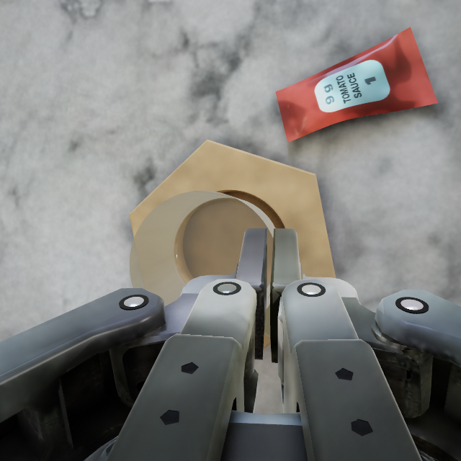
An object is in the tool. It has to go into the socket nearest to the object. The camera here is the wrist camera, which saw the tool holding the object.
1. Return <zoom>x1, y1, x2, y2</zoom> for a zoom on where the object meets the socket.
<zoom>140, 150, 360, 370</zoom>
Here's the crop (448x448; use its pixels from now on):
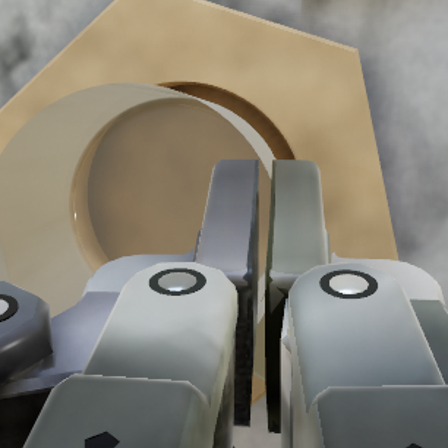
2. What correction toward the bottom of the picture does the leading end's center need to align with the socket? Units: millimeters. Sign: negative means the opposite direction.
0
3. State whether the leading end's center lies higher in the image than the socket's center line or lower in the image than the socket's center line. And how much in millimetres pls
0 mm
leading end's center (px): (177, 205)
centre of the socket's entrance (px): (181, 203)
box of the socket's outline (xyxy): [64, 82, 303, 324]
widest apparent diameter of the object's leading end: 215 px
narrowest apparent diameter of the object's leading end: 210 px
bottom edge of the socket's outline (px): (181, 325)
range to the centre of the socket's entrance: 18.0 cm
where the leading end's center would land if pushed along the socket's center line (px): (181, 204)
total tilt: 3°
